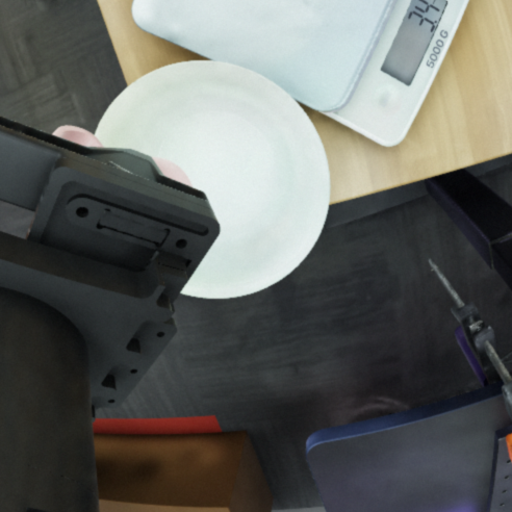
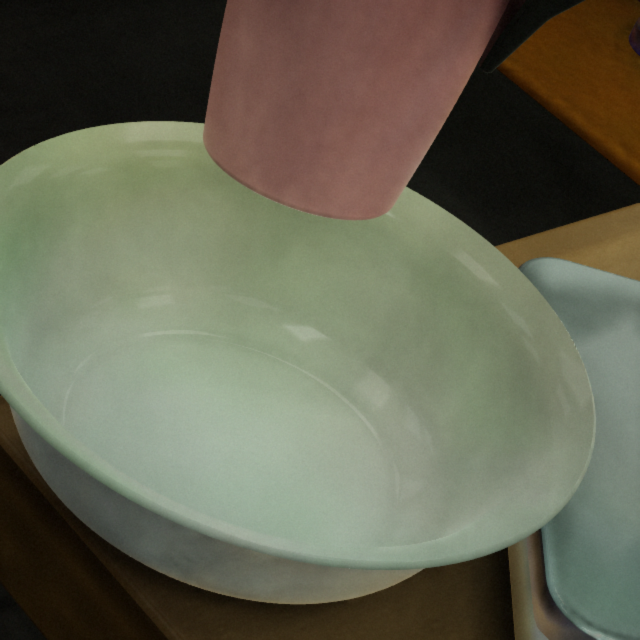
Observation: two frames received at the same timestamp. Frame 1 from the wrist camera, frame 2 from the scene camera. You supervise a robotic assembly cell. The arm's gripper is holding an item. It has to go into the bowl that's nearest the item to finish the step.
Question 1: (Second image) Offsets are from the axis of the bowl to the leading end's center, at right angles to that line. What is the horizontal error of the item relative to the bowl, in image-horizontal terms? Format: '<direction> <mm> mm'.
left 9.5 mm
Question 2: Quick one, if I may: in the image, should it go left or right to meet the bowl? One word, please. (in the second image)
right
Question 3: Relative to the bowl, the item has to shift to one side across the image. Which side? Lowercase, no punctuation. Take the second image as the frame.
right
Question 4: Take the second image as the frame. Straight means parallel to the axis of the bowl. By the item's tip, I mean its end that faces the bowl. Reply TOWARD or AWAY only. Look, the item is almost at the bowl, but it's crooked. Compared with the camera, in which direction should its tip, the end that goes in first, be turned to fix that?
AWAY
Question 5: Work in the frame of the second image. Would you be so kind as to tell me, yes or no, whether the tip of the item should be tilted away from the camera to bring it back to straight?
Yes
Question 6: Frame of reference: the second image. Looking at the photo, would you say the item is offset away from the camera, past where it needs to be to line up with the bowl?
Yes
